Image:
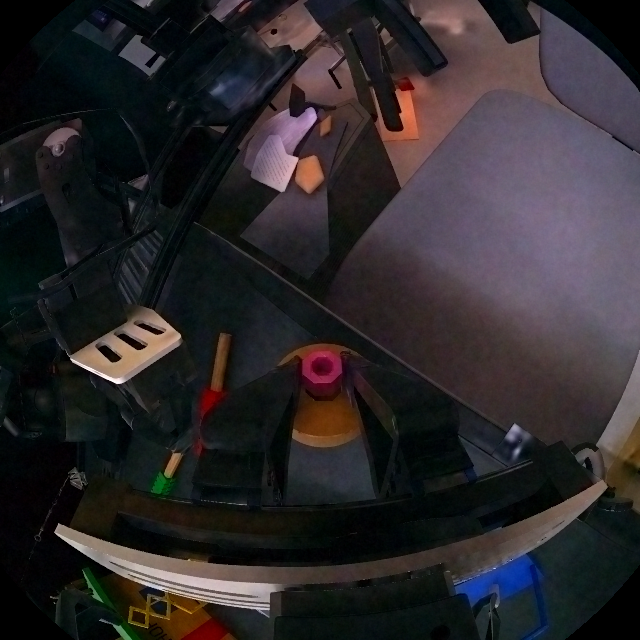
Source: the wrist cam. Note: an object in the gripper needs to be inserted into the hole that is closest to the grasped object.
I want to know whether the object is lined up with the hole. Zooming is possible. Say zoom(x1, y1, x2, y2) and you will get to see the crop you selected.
zoom(240, 320, 340, 420)
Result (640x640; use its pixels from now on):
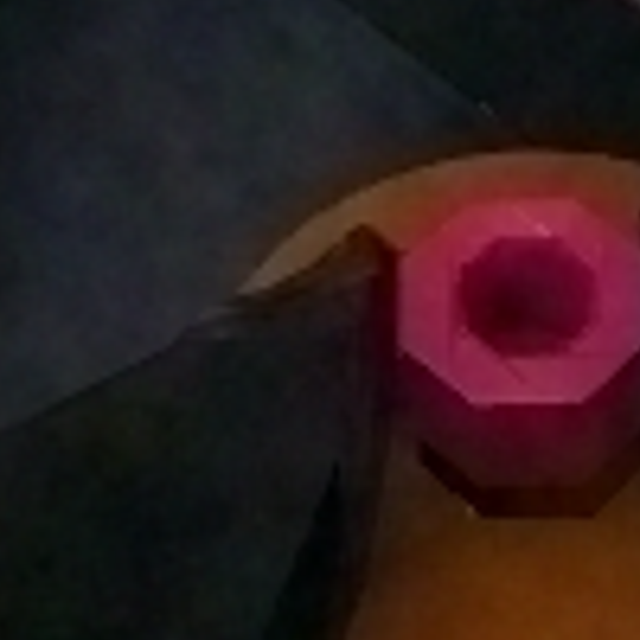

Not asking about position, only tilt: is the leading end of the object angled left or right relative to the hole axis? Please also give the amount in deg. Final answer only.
0°

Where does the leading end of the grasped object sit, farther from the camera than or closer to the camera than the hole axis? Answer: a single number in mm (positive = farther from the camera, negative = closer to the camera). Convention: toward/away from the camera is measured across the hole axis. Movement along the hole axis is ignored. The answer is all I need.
-1.8

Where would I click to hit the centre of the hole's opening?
(535, 418)

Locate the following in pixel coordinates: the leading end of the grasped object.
(528, 385)

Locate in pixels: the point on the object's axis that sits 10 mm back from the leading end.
(526, 318)

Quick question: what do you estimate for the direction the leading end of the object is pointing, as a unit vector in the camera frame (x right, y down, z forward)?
[0.02, 0.71, 0.70]

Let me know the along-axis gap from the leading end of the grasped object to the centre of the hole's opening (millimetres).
8.2 mm

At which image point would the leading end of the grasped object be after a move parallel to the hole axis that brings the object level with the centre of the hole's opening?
(530, 435)

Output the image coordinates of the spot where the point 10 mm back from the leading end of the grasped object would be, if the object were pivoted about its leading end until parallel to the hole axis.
(526, 318)

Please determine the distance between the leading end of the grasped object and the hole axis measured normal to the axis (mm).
1.9 mm
